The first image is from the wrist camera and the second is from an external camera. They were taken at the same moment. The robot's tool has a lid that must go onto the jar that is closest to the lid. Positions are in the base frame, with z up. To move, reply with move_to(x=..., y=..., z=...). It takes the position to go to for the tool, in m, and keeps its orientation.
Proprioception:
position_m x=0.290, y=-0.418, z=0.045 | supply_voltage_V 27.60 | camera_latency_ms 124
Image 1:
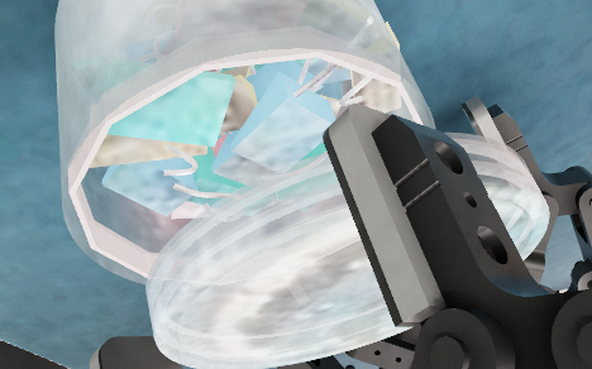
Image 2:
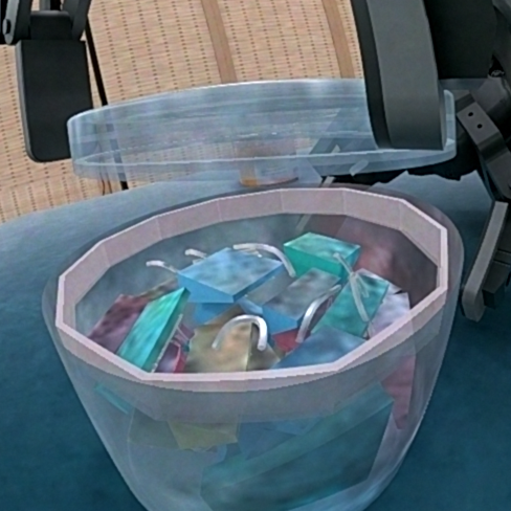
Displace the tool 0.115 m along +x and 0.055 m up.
move_to(x=0.405, y=-0.418, z=0.100)
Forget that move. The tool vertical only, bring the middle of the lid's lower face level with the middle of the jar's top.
move_to(x=0.290, y=-0.418, z=0.026)
